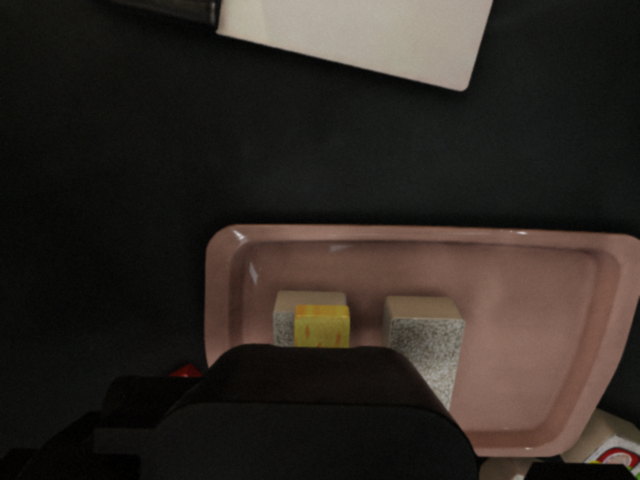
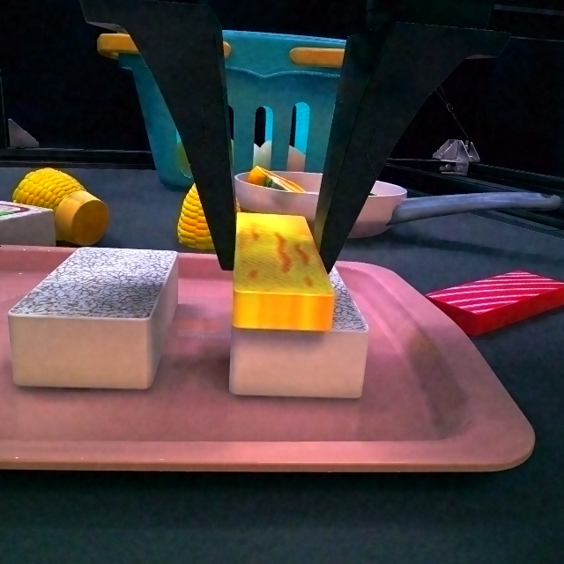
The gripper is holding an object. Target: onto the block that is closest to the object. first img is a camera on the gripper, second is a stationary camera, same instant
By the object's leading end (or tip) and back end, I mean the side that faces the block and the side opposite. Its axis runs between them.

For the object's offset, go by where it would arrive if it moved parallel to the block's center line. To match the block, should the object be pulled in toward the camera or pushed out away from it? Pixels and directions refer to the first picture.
Pushed out
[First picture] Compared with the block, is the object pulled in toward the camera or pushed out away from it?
Pulled in
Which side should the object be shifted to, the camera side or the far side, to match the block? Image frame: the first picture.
The far side, 2.4 mm.
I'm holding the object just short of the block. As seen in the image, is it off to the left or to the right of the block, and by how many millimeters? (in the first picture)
To the right, 6.2 mm
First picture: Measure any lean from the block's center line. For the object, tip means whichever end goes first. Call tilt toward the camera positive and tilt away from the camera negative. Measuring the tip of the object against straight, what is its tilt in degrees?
-3°
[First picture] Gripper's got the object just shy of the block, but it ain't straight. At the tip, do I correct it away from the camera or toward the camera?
Toward
